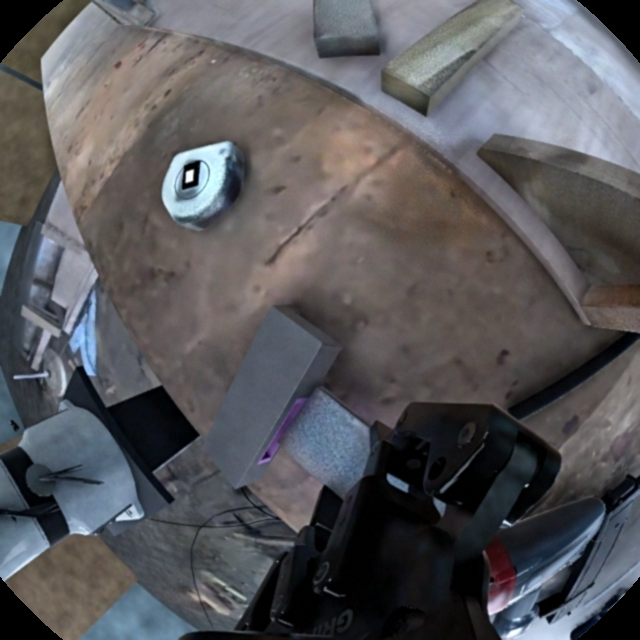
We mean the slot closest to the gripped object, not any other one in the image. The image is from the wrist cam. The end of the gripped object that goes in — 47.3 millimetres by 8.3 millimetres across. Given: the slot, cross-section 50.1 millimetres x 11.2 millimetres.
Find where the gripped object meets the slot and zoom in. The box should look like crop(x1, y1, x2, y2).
crop(260, 350, 410, 500)
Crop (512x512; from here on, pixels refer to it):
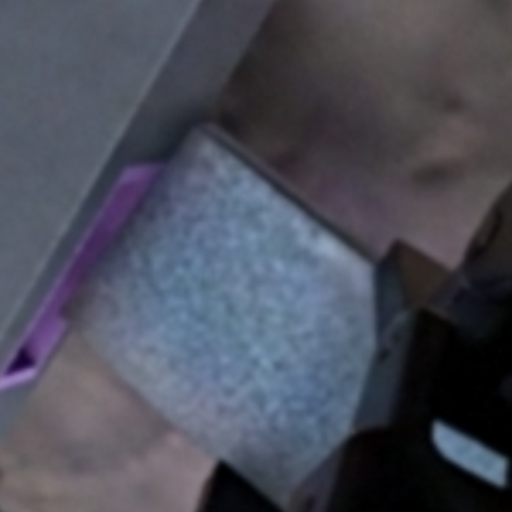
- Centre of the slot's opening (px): (74, 283)
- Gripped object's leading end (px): (131, 220)
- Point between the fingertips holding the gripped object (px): (347, 392)
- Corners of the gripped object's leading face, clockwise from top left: (188, 118), (209, 119), (80, 308), (55, 314)
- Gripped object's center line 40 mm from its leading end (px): (294, 362)
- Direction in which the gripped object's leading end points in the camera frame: [-0.72, -0.49, 0.49]
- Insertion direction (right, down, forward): [-0.71, -0.49, 0.51]
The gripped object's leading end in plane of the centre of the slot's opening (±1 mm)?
Yes
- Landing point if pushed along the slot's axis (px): (130, 219)
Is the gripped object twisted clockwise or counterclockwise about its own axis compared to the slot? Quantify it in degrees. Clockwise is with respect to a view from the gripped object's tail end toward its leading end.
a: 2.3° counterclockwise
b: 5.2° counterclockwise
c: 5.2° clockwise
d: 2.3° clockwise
c
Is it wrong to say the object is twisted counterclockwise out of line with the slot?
Yes
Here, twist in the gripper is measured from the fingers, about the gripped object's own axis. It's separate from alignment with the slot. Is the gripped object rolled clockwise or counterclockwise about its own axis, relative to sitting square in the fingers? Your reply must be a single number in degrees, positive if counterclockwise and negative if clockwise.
-0.2
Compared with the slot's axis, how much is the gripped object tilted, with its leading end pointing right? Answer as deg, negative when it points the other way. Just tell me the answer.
-0.3
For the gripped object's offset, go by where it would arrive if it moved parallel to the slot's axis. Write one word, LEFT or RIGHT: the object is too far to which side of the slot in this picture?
RIGHT
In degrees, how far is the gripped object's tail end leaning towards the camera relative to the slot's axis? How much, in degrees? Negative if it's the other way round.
-1.1
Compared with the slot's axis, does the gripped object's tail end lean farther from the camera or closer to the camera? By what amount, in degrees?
Farther, 1.1°
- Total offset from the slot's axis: 16 mm
